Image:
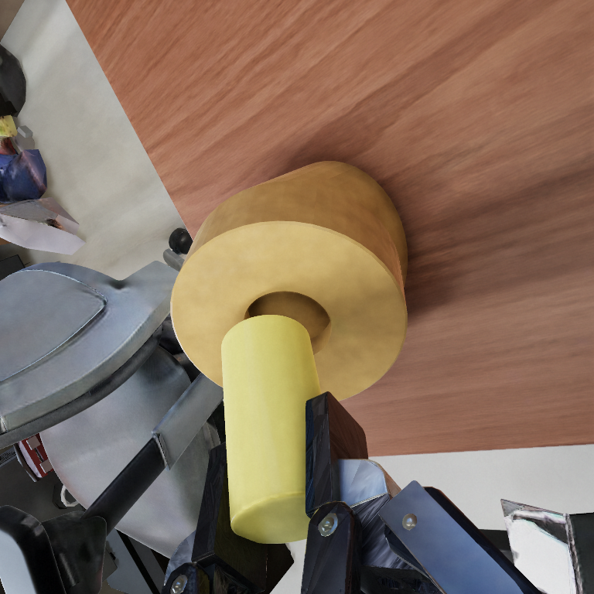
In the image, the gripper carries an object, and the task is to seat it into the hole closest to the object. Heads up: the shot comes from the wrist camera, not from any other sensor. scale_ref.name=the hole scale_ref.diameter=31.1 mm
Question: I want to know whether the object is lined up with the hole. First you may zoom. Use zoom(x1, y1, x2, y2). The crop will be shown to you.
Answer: zoom(90, 240, 420, 570)
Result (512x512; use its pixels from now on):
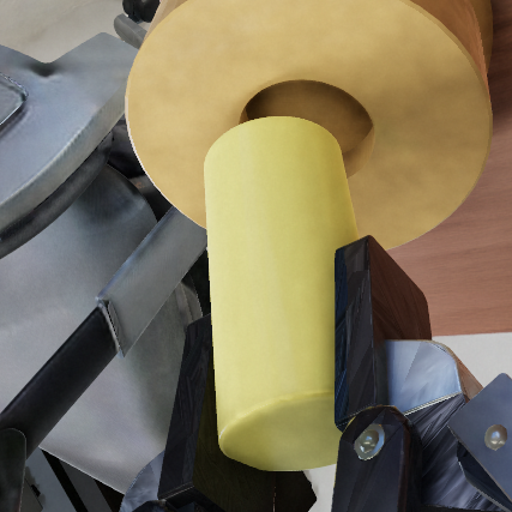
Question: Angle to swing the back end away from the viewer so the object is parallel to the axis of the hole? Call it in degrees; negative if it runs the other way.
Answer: -7
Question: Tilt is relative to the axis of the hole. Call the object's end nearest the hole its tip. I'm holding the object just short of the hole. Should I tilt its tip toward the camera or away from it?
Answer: Away from the camera.
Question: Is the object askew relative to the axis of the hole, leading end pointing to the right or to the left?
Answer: left
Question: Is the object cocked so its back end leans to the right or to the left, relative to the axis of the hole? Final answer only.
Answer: right
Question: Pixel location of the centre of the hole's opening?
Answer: (306, 135)
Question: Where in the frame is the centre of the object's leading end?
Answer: (273, 162)
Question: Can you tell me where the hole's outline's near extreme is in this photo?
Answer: (316, 80)
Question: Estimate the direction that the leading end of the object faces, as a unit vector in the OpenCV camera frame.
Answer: [-0.14, -0.70, 0.70]
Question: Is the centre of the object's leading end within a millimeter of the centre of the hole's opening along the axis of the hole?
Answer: no
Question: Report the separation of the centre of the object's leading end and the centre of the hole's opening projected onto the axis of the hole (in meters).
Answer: 0.010
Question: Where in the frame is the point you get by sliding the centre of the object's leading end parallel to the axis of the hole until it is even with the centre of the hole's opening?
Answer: (278, 132)
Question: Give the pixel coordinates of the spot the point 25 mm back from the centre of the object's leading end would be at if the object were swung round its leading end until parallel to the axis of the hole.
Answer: (257, 247)
